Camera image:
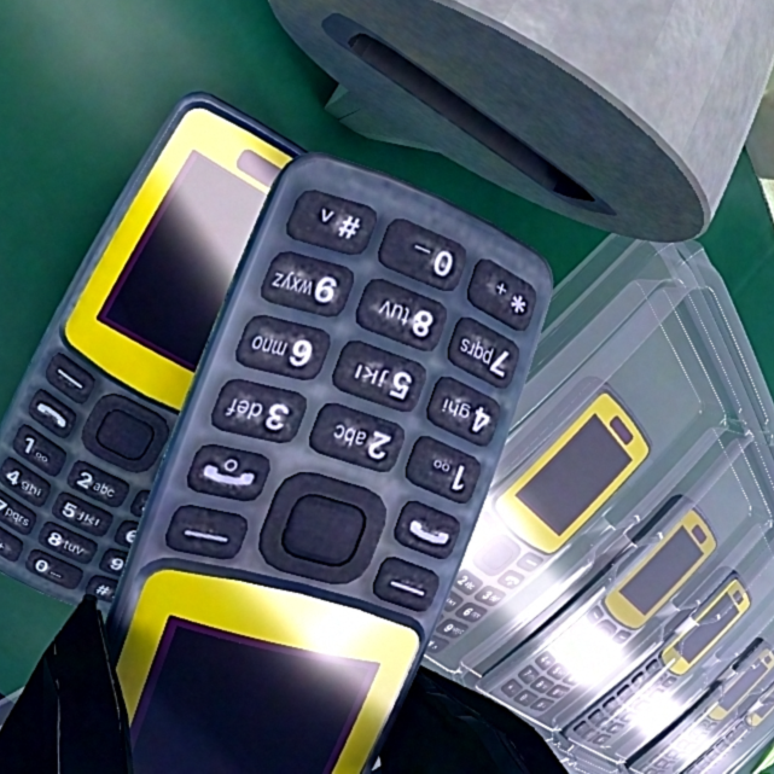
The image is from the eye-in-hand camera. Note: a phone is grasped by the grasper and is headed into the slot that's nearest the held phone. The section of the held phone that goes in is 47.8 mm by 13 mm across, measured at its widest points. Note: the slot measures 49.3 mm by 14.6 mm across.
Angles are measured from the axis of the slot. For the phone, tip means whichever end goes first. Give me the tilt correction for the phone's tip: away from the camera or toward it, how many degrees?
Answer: Toward the camera, 11.2°
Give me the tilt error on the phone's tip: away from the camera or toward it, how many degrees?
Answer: Away from the camera, 11.2°
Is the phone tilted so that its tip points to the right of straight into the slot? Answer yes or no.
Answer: no
